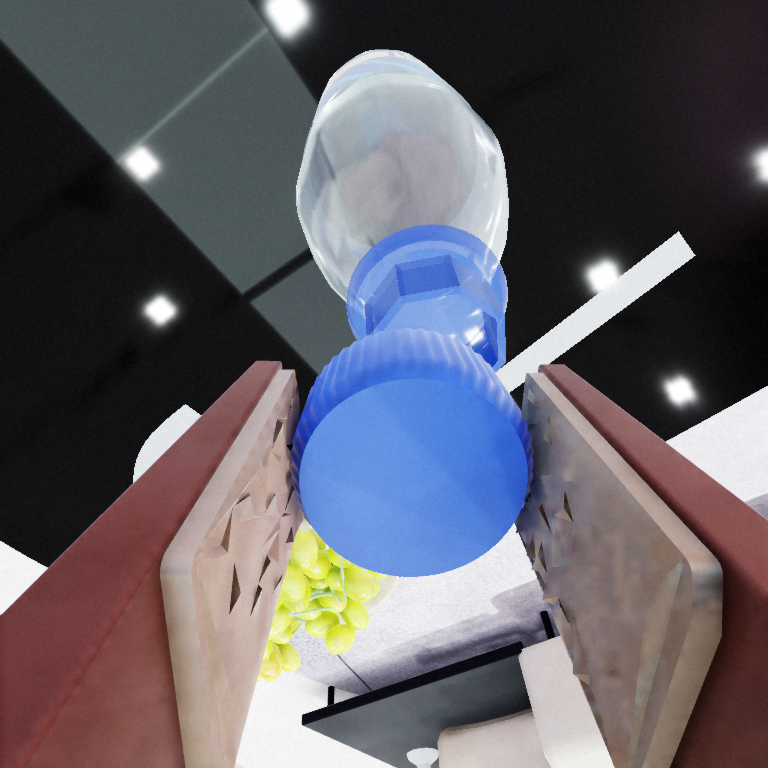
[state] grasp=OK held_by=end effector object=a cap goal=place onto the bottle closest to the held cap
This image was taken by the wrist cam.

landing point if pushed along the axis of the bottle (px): (398, 363)
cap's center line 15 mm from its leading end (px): (413, 481)
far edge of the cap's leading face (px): (424, 512)
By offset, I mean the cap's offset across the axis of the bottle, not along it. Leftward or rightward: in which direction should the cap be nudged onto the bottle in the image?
Rightward
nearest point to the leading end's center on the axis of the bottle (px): (453, 414)
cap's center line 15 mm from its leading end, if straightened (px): (416, 508)
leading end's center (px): (406, 427)
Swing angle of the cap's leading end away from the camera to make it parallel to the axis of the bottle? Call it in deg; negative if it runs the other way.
-17
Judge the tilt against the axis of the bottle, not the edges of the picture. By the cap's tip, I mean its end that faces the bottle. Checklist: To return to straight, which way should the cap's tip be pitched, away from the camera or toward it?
The tip should be pitched 17° toward the camera.
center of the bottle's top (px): (438, 351)
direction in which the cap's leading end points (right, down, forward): [-0.01, -0.35, 0.94]
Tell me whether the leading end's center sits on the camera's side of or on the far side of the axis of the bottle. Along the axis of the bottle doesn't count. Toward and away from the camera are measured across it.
far side
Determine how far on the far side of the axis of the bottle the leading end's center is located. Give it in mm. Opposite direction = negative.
+1.0
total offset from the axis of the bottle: 7.2 mm
